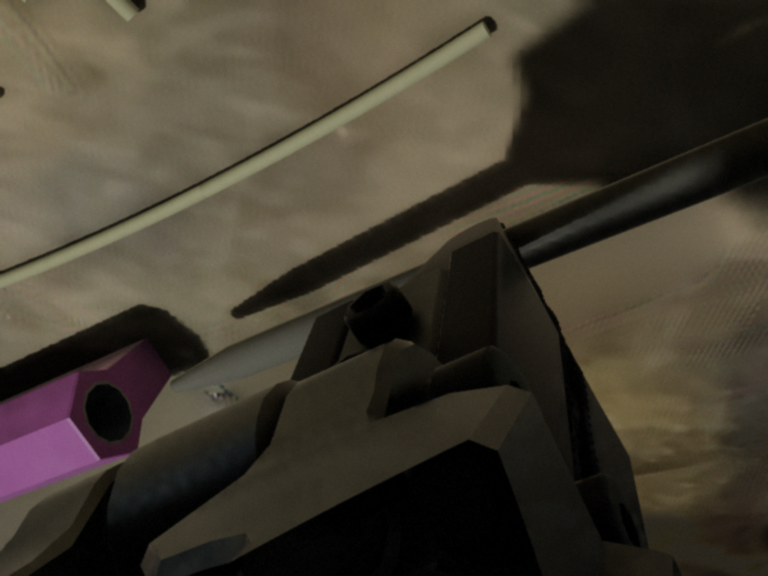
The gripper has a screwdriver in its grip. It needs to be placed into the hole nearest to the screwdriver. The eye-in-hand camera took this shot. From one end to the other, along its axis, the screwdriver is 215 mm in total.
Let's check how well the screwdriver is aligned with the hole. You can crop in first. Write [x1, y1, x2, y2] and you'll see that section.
[0, 286, 290, 576]
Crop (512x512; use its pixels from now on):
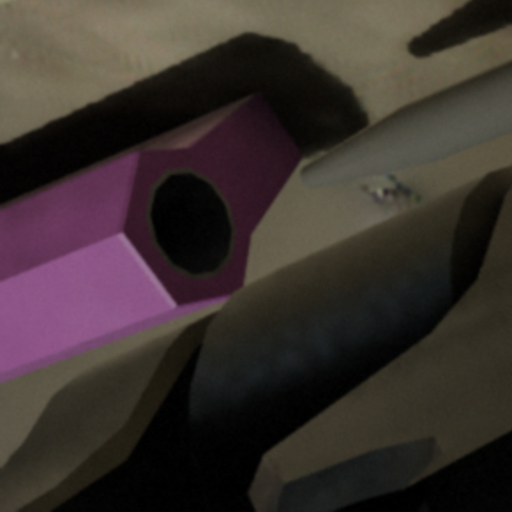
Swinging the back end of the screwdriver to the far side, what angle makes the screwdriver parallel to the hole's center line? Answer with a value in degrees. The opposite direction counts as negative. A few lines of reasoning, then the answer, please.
Leading end at (309, 176)
10 mm back along its center line: (381, 147)
If it were straight, that would be at (391, 144)
The difference has a component of 8.9 px to the near side
At about 6.25 px/mm, that's 8.9 / 6.25 = 1.4 mm
Its back end leans asin(1.4 / 10) = 8° that way, so its leading end points to the far side
So: 8
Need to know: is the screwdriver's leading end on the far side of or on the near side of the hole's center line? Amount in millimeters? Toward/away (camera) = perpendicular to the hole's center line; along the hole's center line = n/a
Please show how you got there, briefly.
Leading end at (309, 176), hole at (192, 223)
Gap along the axis ≈ 12.7 mm
Pushed straight in, it lands at (213, 215)
Its miss has a component of 21.9 px to the far side
Scale that way ≈ 7.27 px/mm
Offset = 21.9 / 7.27 = 3.0 mm
So: 3.0 mm to the far side
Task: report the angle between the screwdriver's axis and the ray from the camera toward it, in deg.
44
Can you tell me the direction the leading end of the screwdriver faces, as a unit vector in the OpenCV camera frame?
[-0.80, 0.33, 0.49]
